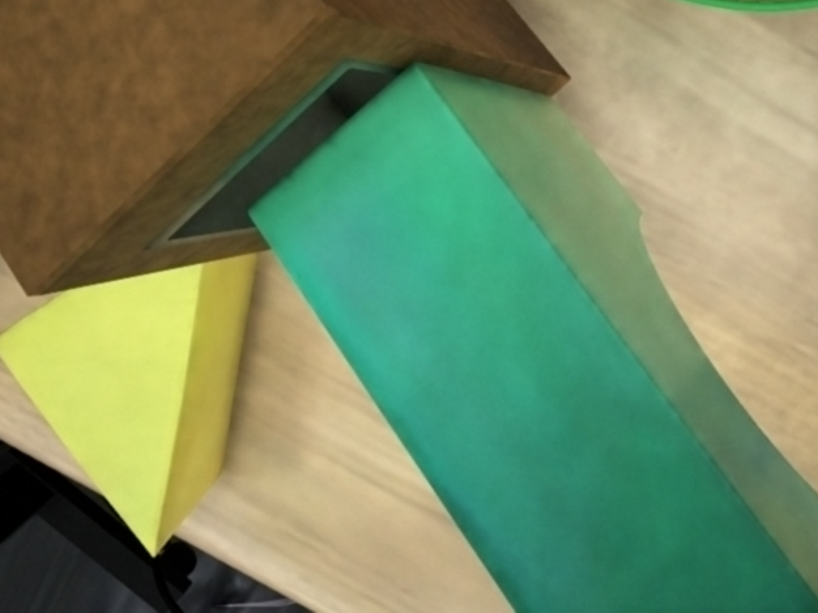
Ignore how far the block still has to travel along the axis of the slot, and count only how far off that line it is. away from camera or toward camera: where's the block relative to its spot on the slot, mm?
away from camera, 7.2 mm
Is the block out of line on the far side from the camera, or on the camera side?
On the far side from the camera, 7.2 mm.
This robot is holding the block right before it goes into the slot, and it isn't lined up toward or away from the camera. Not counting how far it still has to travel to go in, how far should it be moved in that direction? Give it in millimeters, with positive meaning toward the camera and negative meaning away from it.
+7.2 mm
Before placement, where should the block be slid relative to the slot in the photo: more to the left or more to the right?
It should be slid more to the left.
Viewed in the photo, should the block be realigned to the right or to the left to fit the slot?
Left
